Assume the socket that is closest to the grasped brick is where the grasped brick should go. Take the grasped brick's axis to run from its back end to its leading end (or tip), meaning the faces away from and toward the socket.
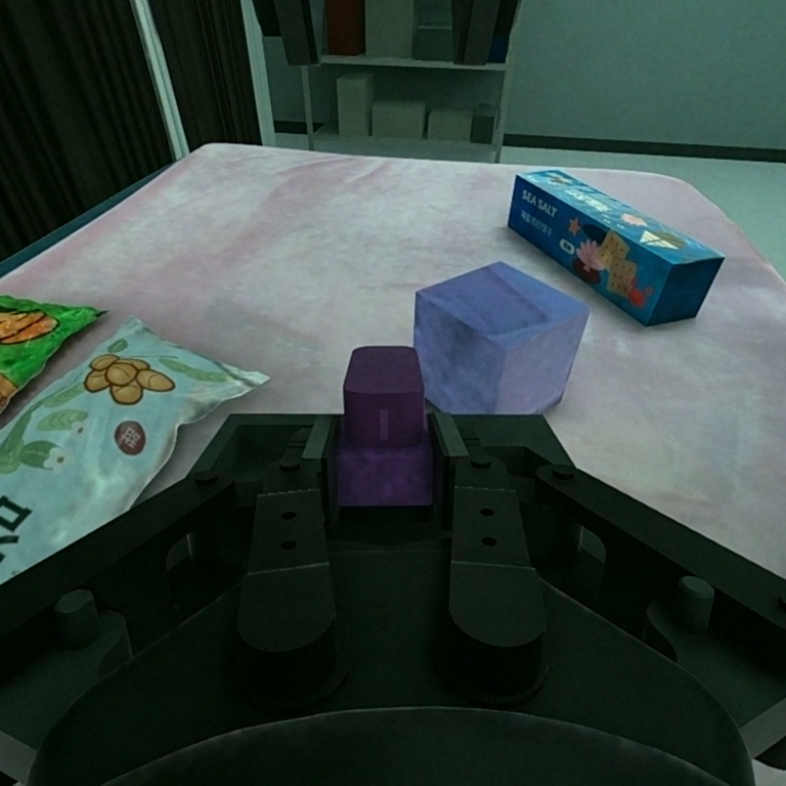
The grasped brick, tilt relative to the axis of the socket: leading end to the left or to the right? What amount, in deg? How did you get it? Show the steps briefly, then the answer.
Leading end at (385,459)
30 mm back along its center line: (384,383)
If it were straight, that would be at (385,385)
The difference has a component of 0.5 px to the left
At about 2.83 px/mm, that's 0.5 / 2.83 = 0.2 mm
Its back end leans asin(0.2 / 30) = 0° that way
Answer: 0°
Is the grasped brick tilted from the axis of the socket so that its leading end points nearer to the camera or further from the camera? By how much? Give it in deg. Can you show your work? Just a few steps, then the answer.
If it were straight, the grasped brick would be seen about 59° from end-on
It's seen about 62° from end-on
Its back end leans 62 - 59 = 3° further from the camera, so its leading end points nearer to the camera
Answer: 3° nearer
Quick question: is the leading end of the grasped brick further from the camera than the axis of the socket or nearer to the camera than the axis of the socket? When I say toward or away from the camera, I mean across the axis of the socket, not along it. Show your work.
Leading end at (385,459), socket at (384,465)
Gap along the axis ≈ 3.9 mm
Pushed straight in, it lands at (385,468)
Its miss has a component of 2.6 px nearer to the camera
Scale that way ≈ 1.42 px/mm
Offset = 2.6 / 1.42 = 1.8 mm
Answer: nearer
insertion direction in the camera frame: [0.00, 0.92, 0.40]
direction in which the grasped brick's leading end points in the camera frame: [0.01, 0.94, 0.34]
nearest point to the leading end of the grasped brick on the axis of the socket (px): (384,456)
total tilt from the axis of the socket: 4°
